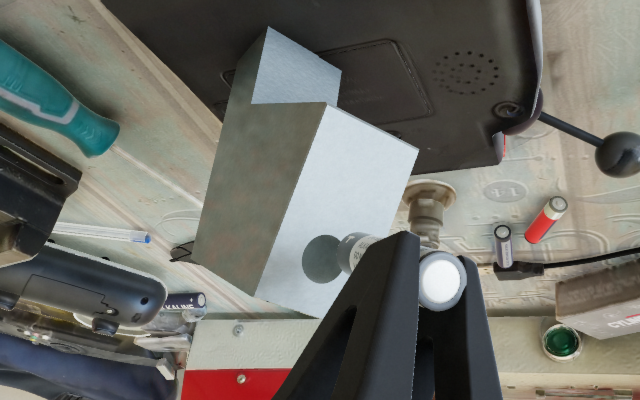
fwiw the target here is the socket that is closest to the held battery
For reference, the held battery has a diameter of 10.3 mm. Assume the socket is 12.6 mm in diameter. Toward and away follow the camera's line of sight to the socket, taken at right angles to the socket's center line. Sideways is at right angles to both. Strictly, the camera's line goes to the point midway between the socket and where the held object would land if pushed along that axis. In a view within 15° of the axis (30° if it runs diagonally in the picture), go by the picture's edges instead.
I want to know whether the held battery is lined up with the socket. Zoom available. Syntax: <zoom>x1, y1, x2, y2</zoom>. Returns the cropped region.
<zoom>270, 150, 440, 320</zoom>
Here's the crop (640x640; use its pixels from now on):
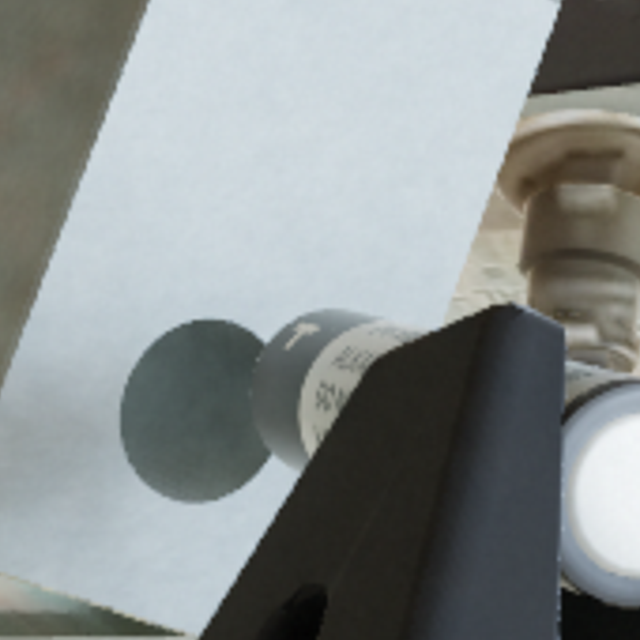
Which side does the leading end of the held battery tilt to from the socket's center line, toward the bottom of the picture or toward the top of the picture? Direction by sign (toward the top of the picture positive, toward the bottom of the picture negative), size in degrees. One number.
0
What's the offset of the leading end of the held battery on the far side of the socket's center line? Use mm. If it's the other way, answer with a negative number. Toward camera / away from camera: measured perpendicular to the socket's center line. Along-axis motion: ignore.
-2.3
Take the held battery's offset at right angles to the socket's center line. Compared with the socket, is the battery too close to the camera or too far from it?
Too close
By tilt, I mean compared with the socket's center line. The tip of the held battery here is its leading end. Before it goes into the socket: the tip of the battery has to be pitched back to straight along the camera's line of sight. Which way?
Toward the lens
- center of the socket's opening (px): [203, 411]
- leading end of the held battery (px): [320, 389]
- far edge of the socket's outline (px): [278, 439]
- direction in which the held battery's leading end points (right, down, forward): [-0.28, -0.03, 0.96]
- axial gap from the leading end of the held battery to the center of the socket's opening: 16.2 mm
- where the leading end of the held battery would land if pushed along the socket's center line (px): [196, 345]
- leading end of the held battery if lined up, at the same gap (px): [328, 461]
